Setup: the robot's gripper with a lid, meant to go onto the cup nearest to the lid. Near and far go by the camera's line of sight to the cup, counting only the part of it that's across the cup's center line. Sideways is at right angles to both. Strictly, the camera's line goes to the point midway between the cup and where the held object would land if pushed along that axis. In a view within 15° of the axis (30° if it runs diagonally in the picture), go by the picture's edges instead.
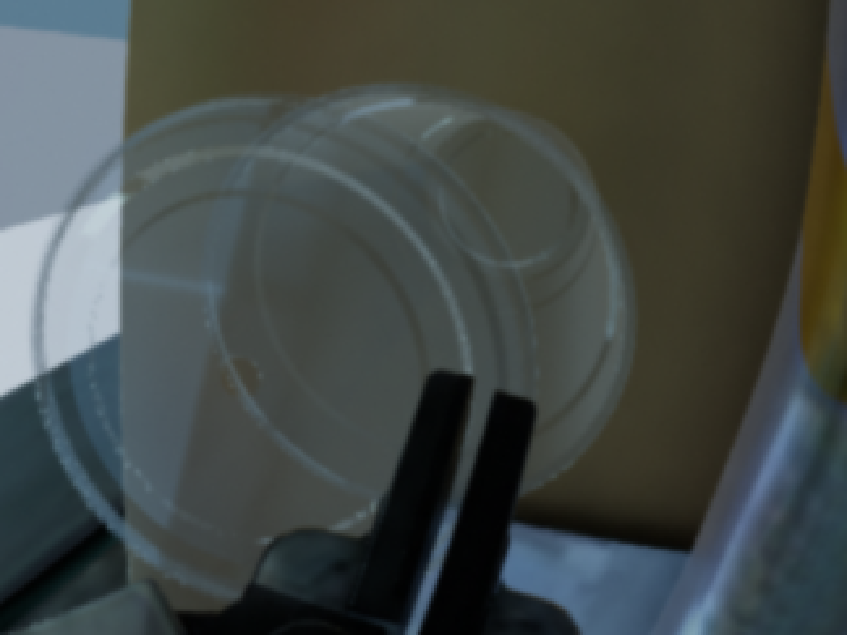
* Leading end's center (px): [258, 367]
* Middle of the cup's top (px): [398, 317]
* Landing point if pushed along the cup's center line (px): [319, 317]
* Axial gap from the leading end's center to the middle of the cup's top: 26 mm
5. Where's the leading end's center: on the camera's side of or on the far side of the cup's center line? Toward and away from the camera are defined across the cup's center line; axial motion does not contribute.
Far side
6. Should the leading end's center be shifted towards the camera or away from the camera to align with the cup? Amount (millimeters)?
13 mm towards
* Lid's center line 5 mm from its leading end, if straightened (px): [243, 378]
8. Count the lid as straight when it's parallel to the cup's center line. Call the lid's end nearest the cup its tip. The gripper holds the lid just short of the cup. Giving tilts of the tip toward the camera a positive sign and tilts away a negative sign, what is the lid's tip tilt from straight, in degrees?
-12.8°
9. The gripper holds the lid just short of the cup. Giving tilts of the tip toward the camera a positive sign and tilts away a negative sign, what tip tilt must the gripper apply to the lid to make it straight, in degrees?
+12.8°
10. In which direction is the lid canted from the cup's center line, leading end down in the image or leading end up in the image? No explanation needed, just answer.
Down
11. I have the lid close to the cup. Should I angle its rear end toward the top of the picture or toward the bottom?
Bottom
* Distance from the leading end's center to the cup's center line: 17 mm
